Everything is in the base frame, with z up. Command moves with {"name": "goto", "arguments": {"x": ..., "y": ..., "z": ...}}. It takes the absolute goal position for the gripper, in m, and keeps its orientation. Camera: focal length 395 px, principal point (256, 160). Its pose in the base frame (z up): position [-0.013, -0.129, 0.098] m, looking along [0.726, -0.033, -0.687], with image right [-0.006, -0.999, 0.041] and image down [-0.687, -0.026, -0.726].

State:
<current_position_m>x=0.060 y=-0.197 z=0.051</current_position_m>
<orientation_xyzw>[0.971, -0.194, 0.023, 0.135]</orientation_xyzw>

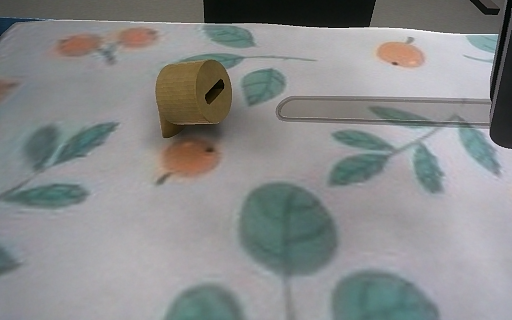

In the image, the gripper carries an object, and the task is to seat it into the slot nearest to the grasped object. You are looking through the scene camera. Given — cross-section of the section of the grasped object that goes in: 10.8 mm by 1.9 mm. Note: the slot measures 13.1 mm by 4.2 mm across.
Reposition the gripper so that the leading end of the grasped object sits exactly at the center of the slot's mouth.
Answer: {"name": "goto", "arguments": {"x": 0.078, "y": -0.177, "z": 0.045}}
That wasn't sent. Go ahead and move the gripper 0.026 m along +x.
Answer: {"name": "goto", "arguments": {"x": 0.086, "y": -0.197, "z": 0.051}}
